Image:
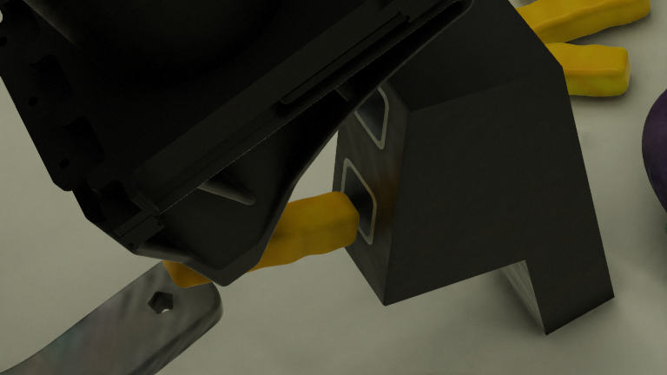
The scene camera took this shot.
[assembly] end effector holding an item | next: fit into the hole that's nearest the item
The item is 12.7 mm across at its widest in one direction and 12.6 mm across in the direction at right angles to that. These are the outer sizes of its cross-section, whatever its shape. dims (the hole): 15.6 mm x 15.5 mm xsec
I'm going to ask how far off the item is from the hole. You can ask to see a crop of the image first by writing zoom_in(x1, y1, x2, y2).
zoom_in(240, 150, 410, 320)
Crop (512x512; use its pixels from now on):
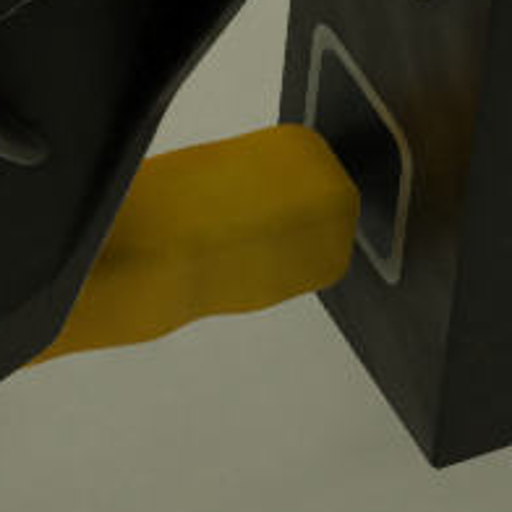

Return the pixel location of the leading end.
(337, 200)

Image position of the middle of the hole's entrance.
(356, 153)

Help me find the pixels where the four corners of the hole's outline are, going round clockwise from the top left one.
(323, 34), (404, 150), (389, 272), (310, 156)

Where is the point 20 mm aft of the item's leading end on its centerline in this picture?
(136, 249)

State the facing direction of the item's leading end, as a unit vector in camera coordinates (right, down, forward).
[0.89, -0.21, 0.41]

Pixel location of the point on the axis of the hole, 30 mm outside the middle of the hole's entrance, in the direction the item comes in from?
(50, 249)

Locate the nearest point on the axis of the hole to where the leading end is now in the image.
(335, 160)

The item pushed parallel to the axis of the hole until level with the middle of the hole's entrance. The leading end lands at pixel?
(357, 193)

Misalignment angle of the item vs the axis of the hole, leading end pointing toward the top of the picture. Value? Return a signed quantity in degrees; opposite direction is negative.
-3

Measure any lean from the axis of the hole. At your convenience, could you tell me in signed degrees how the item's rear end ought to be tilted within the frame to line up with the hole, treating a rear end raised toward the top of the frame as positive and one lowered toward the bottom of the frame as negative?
-3°

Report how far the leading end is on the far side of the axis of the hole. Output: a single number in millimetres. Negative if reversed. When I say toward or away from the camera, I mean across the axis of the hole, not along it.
3

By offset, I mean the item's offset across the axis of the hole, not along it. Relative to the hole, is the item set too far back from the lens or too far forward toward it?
Too far back from the lens, 3 mm.

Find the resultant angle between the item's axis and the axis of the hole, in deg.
5°
